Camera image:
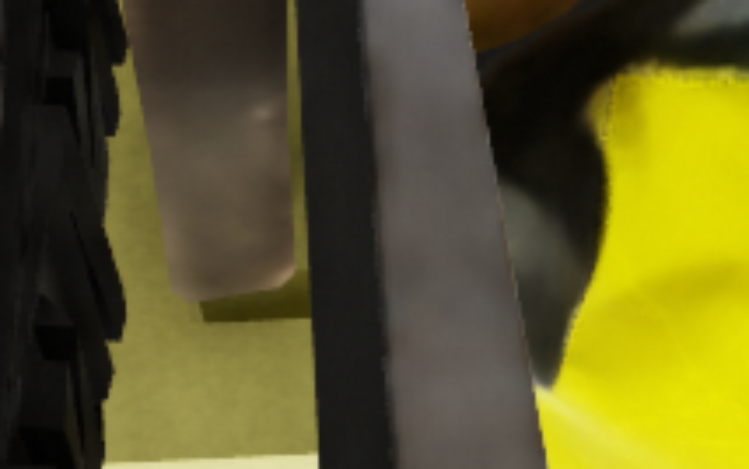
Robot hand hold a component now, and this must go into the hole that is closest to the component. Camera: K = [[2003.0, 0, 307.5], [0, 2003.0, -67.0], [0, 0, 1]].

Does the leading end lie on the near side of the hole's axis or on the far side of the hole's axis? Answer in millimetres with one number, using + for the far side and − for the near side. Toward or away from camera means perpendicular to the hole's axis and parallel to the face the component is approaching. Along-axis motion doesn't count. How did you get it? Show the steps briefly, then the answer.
Leading end at [232, 283], hole at [261, 295]
Gap along the axis ≈ 1.5 mm
Pushed straight in, it lands at [234, 290]
Its miss has a component of 11.6 px to the far side
Scale that way ≈ 11.75 px/mm
Offset = 11.6 / 11.75 = 1.0 mm
Answer: 1.0
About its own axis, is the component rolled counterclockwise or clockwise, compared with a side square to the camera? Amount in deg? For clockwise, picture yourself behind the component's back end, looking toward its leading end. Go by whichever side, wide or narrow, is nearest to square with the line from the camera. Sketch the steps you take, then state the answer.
Across its leading end, its midline runs from [176, 293] to [288, 274]
Square to the camera, that would run from [175, 289] to [289, 277]
So it's rolled about 4° counterclockwise
Answer: counterclockwise, 4°
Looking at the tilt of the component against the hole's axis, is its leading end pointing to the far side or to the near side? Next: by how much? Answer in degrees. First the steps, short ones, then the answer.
Leading end at [232, 283]
30 mm back along its center line: [212, 71]
If it were straight, that would be at [191, 118]
The difference has a component of 42.3 px to the far side
At about 13.22 px/mm, that's 42.3 / 13.22 = 3.2 mm
Its back end leans asin(3.2 / 30) = 6° that way, so its leading end points to the near side
Answer: near side, 6°
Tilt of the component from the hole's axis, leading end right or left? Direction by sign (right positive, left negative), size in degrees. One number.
-4
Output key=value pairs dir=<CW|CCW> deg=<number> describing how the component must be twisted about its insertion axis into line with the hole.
dir=CW deg=9
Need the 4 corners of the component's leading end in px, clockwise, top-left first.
[174, 280], [286, 261], [291, 286], [178, 305]
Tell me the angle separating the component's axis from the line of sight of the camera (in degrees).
28°
